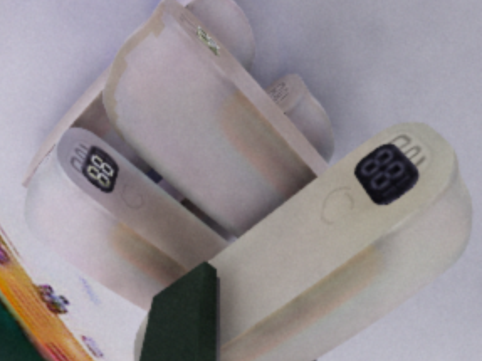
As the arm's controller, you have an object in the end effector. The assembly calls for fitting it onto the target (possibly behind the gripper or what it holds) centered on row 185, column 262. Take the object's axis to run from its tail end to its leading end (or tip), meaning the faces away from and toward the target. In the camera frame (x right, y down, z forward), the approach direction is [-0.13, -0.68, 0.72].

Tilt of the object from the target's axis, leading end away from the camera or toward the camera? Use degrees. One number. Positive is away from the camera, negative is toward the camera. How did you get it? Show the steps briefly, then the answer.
Leading end at [283, 247]
30 mm back along its center line: [308, 321]
If it were straight, that would be at [301, 324]
The difference has a component of 1.4 px toward the camera
At about 2.13 px/mm, that's 1.4 / 2.13 = 0.7 mm
Its tail end leans asin(0.7 / 30) = 1° that way, so its leading end points away from the camera
Answer: +1
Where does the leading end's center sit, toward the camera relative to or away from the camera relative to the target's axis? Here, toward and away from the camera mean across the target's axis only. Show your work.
Leading end at [283, 247], target at [262, 185]
Gap along the axis ≈ 7.3 mm
Pushed straight on, it lands at [279, 232]
Its miss has a component of 50.2 px away from the camera
Scale that way ≈ 2.49 px/mm
Offset = 50.2 / 2.49 = 20.2 mm
Answer: Away
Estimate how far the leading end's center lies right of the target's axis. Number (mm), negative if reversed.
+1.7
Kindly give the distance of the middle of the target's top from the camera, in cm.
12.3 cm
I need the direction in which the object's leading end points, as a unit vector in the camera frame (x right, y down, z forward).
[-0.19, -0.65, 0.74]
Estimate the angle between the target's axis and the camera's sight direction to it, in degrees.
35
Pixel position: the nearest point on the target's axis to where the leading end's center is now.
[266, 199]
